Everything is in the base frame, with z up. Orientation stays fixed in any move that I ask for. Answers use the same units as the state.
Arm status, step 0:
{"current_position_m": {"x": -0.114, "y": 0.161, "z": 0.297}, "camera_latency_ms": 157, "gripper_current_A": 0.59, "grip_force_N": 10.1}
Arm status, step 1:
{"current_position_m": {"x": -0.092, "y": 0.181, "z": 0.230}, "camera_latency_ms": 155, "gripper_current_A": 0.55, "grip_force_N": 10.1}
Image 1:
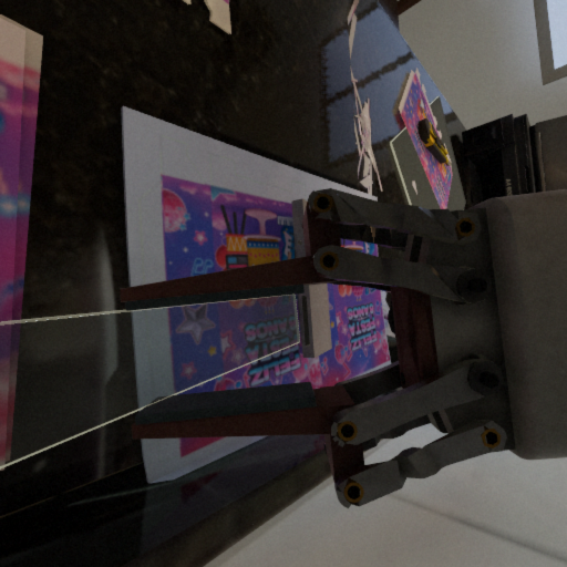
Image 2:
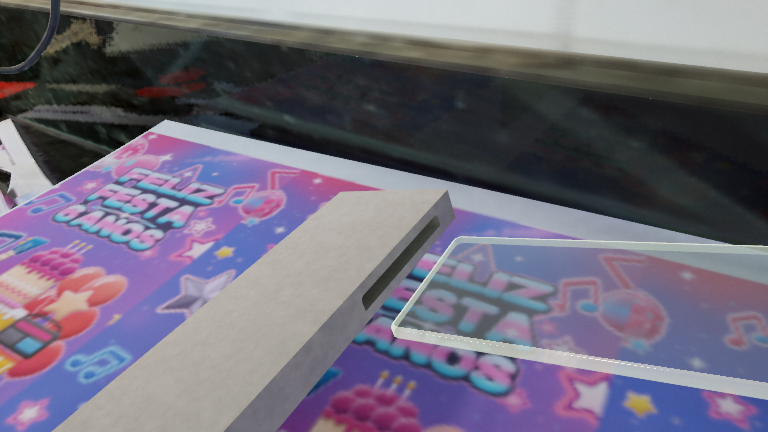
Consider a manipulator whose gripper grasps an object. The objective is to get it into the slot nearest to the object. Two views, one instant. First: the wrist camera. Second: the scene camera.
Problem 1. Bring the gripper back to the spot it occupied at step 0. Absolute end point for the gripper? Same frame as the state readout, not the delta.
{"x": -0.114, "y": 0.161, "z": 0.297}
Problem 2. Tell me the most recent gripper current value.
0.55 A
